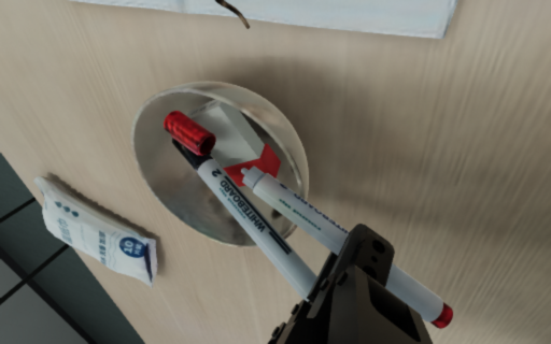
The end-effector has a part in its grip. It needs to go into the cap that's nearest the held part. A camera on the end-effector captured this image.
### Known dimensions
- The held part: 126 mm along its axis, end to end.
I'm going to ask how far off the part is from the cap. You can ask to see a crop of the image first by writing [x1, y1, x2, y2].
[190, 90, 330, 230]
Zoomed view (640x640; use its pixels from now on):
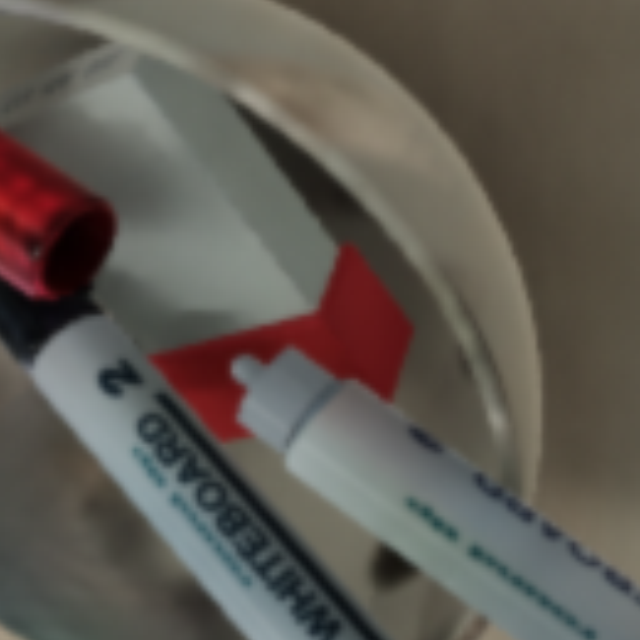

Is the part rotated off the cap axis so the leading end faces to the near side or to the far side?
Near side

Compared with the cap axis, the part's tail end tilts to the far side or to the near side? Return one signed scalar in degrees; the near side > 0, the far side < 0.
-7
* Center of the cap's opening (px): (79, 251)
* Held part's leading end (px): (234, 361)
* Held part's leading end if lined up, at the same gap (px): (237, 360)

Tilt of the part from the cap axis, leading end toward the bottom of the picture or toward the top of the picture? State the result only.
Up
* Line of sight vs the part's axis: 74°
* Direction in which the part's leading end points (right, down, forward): [-0.80, -0.58, 0.17]
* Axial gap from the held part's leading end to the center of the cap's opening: 26.7 mm
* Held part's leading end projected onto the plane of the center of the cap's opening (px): (76, 251)
